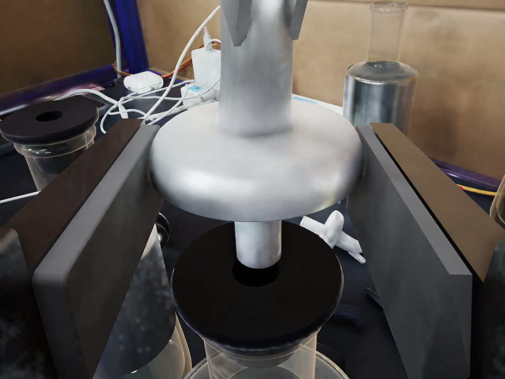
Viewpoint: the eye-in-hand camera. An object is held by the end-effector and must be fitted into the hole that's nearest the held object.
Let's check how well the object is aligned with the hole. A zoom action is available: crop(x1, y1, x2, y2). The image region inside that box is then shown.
crop(130, 120, 360, 350)
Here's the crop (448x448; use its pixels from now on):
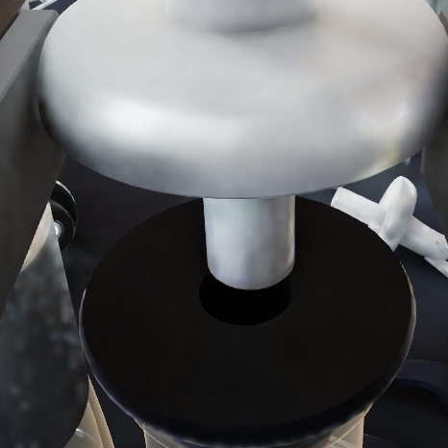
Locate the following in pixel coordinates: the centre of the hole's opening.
[245, 290]
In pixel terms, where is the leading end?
[251, 264]
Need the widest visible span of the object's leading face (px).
87
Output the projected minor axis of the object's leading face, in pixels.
54
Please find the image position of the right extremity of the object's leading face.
[294, 262]
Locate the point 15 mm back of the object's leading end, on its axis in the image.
[247, 129]
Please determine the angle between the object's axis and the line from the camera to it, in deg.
52.2
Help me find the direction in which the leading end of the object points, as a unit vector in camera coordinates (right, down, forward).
[0.03, 0.87, 0.48]
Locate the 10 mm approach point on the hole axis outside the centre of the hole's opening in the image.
[241, 211]
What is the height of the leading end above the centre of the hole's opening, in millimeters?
3
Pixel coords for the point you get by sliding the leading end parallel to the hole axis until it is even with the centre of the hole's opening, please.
[252, 289]
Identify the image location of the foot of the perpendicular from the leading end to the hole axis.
[244, 265]
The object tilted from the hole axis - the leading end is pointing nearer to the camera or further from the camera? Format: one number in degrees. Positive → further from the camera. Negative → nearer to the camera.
-4.1
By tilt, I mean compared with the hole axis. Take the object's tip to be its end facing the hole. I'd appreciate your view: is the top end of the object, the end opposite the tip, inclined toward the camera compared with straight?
No
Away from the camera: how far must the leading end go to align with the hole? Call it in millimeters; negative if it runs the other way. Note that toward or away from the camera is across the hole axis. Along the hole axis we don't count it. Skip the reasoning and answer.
0
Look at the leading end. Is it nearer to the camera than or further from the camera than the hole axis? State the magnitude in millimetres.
0 mm
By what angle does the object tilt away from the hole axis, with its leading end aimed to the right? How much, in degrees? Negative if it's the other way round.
-1.1
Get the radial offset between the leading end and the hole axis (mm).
1
